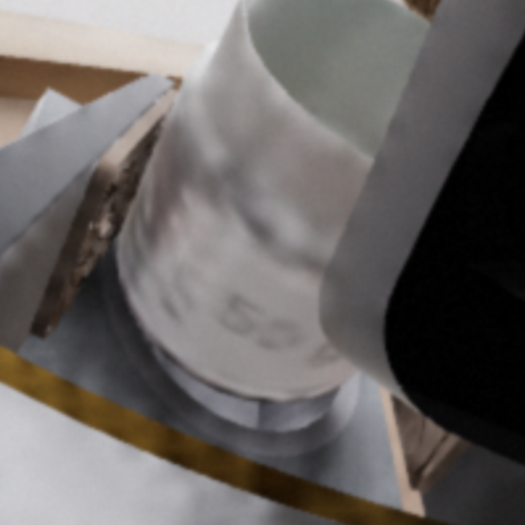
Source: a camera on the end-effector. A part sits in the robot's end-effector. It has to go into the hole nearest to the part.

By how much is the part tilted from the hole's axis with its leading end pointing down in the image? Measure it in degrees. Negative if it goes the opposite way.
8.8
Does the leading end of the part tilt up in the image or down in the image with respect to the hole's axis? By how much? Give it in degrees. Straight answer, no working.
Down, 8.8°
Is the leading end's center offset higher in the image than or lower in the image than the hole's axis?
Higher
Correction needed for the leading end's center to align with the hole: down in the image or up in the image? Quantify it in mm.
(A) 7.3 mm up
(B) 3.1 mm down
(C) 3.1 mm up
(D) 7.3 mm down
B
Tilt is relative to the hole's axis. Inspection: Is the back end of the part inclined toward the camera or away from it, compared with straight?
The back end is inclined 11.6° toward the camera.
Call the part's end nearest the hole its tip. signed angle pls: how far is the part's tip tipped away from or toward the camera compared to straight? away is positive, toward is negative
+11.6°
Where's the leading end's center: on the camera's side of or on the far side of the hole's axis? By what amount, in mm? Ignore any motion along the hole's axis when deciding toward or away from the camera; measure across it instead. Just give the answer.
Camera's side, 5.3 mm
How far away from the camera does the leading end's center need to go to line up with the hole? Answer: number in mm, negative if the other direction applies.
5.3
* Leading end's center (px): [251, 279]
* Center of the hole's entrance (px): [243, 308]
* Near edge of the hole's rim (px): [167, 373]
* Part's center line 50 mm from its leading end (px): [393, 70]
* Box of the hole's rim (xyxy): [125, 201, 343, 431]
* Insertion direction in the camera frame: [-0.60, 0.65, 0.46]
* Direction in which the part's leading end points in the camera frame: [-0.39, 0.70, 0.59]
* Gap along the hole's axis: 10.1 mm
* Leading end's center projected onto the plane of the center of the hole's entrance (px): [219, 307]
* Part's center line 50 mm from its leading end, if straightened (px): [453, 93]
